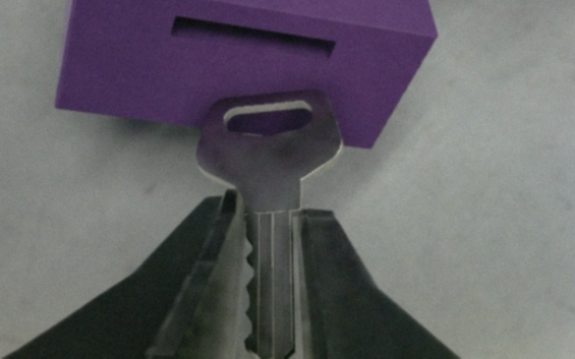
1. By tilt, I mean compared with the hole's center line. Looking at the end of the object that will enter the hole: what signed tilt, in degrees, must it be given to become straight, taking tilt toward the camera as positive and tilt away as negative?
-1.9°

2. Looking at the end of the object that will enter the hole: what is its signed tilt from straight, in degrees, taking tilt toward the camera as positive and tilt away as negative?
1.9°

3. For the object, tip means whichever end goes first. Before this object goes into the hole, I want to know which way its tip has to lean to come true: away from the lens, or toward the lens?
Away from the lens

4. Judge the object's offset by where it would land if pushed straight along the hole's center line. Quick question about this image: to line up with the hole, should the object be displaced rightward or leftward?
It should be displaced leftward.

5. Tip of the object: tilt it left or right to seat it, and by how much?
Left by 4.4°

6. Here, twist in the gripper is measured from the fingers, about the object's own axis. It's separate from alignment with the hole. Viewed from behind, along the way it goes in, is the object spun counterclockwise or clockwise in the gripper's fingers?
counterclockwise

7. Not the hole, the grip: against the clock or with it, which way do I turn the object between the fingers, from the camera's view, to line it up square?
with

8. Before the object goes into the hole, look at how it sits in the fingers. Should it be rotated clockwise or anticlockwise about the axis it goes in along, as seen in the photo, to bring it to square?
It should be rotated clockwise.

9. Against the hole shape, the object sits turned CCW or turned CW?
CCW

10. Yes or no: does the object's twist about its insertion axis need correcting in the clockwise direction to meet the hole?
Yes

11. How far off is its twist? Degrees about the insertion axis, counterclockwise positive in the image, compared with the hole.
+25.3

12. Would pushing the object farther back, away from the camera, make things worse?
Yes
